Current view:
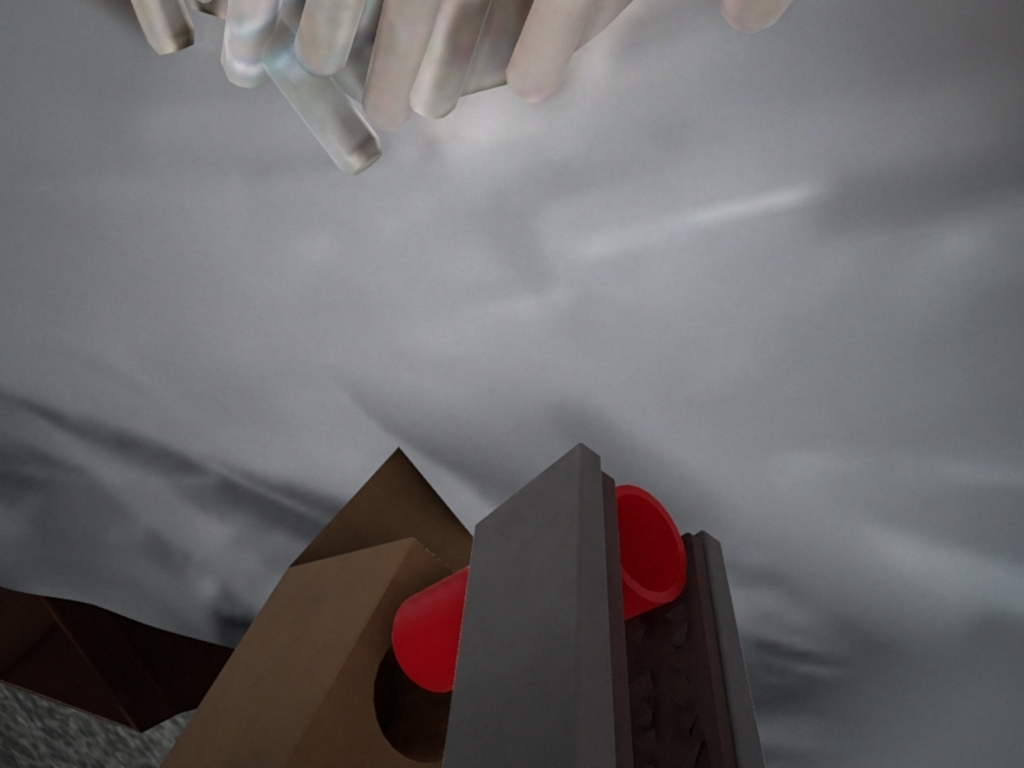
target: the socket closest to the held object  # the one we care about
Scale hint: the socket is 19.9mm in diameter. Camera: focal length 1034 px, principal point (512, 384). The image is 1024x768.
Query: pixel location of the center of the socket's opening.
(430, 693)
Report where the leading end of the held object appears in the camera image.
(429, 643)
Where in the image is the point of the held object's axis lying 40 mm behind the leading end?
(621, 553)
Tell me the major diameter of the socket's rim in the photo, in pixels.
137 px
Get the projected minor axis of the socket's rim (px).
110 px
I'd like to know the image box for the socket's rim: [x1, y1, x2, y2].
[373, 626, 483, 762]
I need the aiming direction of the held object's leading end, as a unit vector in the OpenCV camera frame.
[-0.65, 0.44, 0.62]
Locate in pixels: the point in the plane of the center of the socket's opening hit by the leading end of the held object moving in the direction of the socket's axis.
(413, 645)
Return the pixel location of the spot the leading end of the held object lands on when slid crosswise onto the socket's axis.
(447, 692)
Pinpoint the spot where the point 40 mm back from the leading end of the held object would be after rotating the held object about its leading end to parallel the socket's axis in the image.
(609, 625)
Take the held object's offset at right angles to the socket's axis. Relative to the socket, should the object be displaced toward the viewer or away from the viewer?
Away from the viewer
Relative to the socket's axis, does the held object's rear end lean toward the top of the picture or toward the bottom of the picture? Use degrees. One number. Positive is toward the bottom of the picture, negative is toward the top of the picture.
-13
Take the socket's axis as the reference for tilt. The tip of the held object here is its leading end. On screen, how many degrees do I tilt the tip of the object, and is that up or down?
13°, up
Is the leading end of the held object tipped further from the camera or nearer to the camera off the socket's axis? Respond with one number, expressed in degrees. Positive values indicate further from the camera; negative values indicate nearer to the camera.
-6
